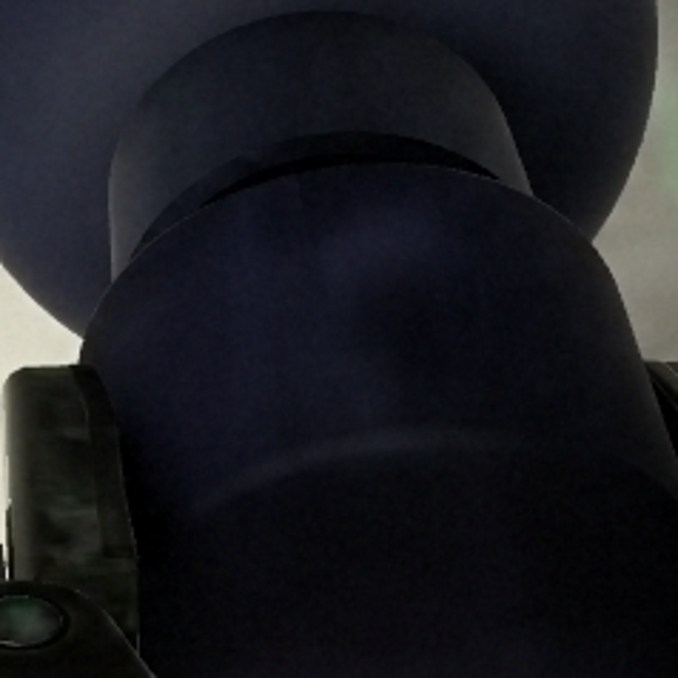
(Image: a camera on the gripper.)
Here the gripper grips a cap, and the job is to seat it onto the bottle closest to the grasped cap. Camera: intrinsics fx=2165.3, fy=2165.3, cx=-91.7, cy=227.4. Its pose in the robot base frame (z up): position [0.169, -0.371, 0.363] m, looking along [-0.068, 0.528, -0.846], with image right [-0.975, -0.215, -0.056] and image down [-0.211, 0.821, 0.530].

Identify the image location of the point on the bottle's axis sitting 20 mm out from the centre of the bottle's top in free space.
(365, 476)
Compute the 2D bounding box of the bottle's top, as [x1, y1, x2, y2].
[113, 131, 561, 497]
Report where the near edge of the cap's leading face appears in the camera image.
(306, 162)
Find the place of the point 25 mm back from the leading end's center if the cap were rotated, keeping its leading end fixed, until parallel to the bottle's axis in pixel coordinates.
(387, 572)
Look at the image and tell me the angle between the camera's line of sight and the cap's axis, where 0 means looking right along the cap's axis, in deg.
46.6 deg
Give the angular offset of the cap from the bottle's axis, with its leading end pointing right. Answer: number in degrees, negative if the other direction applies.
-0.2
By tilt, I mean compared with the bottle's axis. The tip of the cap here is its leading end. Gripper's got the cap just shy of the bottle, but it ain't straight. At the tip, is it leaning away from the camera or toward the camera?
Toward
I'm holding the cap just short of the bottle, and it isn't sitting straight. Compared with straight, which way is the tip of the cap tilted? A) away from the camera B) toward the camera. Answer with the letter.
B
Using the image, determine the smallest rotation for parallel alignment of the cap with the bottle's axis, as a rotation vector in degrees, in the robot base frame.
[9, 5, 0]
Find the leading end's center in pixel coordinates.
(345, 361)
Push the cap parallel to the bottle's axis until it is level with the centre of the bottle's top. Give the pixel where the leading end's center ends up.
(333, 301)
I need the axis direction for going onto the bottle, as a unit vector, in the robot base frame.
[0.00, 0.00, -1.00]
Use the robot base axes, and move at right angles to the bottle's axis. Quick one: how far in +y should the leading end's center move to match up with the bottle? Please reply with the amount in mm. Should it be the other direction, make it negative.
+2.1
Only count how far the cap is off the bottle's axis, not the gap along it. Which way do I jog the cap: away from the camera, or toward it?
away
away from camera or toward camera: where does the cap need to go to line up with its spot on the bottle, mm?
away from camera, 2.3 mm
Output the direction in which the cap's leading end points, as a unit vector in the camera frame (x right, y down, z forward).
[0.00, -0.67, 0.74]
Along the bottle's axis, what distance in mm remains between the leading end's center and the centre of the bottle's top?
8.4 mm
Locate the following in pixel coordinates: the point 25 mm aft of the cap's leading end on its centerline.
(397, 616)
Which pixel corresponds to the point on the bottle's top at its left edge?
(116, 363)
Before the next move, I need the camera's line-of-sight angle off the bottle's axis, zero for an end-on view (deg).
35.2 deg
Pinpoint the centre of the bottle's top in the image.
(336, 324)
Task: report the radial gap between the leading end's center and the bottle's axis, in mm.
2.3 mm
